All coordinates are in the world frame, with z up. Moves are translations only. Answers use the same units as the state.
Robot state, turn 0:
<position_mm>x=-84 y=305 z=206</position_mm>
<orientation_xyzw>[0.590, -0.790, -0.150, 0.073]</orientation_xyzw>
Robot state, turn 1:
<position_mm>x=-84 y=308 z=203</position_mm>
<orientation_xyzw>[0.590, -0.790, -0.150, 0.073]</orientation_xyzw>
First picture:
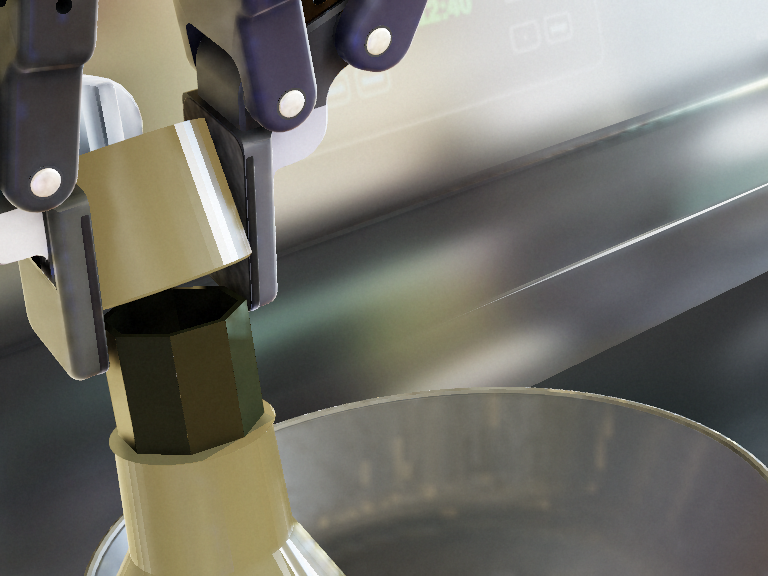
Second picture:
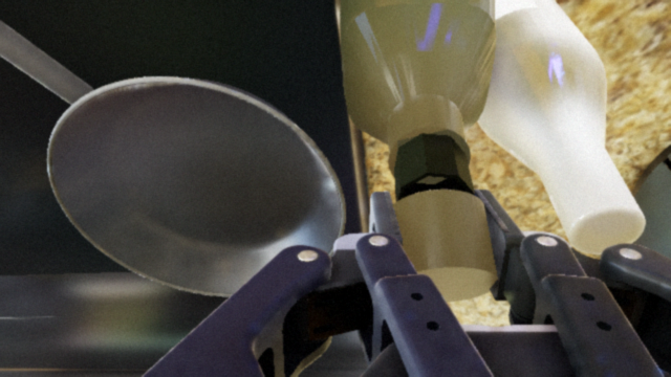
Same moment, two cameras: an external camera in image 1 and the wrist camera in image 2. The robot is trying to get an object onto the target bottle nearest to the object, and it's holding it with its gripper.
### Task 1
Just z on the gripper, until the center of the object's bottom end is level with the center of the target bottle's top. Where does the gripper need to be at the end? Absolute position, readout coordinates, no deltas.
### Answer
x=-84 y=308 z=198
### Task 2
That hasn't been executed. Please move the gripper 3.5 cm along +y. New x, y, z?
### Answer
x=-84 y=343 z=203
